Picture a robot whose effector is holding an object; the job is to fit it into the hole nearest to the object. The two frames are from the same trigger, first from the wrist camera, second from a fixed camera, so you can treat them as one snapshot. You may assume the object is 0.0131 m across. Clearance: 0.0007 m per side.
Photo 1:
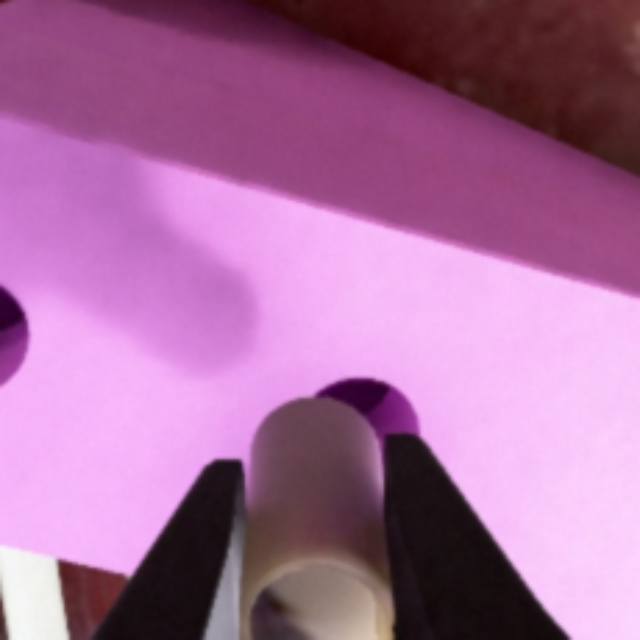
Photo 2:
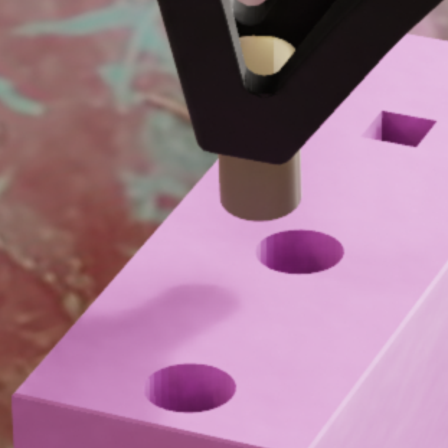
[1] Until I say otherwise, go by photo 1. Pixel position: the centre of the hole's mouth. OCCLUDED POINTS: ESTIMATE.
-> (356, 436)

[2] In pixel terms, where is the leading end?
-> (314, 455)

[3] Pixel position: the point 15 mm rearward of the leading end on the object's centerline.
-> (315, 541)

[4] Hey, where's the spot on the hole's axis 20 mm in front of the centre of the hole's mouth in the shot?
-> (387, 540)

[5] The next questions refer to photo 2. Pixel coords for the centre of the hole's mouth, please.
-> (299, 251)

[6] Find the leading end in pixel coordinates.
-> (260, 198)

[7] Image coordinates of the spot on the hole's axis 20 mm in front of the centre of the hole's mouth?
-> (299, 144)

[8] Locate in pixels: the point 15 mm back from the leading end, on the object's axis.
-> (258, 121)

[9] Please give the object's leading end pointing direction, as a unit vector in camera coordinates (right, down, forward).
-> [0.05, 0.81, 0.58]

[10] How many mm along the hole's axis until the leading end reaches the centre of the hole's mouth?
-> 13.4 mm

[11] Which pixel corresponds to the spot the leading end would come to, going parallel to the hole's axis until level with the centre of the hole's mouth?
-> (261, 270)

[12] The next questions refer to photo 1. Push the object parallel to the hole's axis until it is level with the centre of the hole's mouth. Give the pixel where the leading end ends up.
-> (300, 392)

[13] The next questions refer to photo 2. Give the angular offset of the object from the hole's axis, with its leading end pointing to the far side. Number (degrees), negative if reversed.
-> +6

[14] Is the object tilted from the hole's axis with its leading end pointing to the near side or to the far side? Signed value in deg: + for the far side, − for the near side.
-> +6

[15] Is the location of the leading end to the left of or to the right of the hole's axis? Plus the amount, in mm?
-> 6.2 mm left

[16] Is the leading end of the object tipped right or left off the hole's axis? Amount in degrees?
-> 1 degree right

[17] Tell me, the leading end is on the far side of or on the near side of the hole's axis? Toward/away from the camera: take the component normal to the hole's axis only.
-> Near side

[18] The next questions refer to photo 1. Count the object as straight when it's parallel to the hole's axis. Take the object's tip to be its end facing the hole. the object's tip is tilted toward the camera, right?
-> no

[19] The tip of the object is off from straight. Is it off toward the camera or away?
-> away
